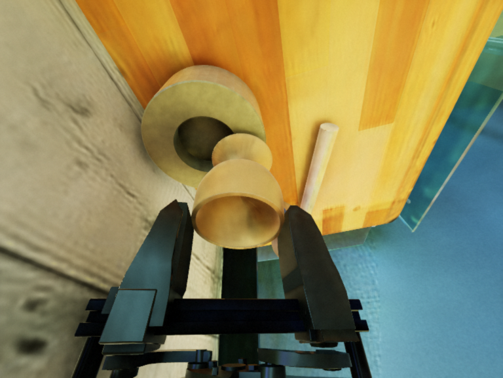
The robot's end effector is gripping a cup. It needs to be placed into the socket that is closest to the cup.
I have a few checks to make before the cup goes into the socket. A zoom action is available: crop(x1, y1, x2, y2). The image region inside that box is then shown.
crop(130, 60, 360, 290)
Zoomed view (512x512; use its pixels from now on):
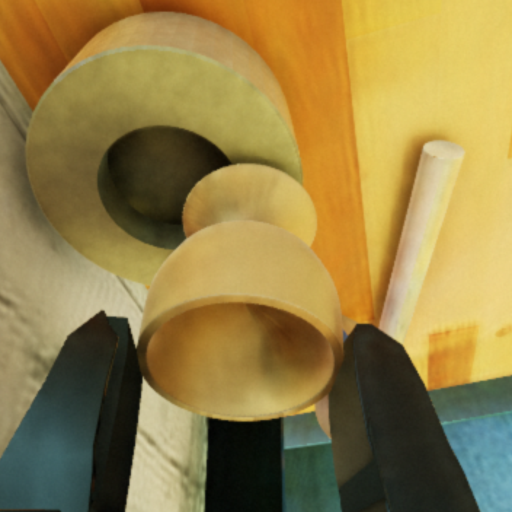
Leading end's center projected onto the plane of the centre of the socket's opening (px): [250, 217]
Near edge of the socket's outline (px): [170, 126]
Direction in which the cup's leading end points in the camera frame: [0.00, -0.68, 0.73]
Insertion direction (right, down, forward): [-0.07, -0.69, 0.72]
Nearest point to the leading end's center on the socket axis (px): [170, 199]
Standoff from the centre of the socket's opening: 2.9 mm
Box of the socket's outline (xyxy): [97, 125, 241, 249]
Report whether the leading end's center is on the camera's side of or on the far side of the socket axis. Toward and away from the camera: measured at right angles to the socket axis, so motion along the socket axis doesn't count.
Far side
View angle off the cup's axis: 34°
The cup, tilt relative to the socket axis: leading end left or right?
Right
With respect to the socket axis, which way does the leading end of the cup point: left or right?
Right
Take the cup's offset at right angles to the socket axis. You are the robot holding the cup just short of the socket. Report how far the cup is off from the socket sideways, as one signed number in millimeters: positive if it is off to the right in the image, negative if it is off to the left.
+25.4 mm
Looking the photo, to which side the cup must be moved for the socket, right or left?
Left
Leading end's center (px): [250, 222]
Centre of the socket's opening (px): [171, 194]
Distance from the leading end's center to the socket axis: 26.1 mm
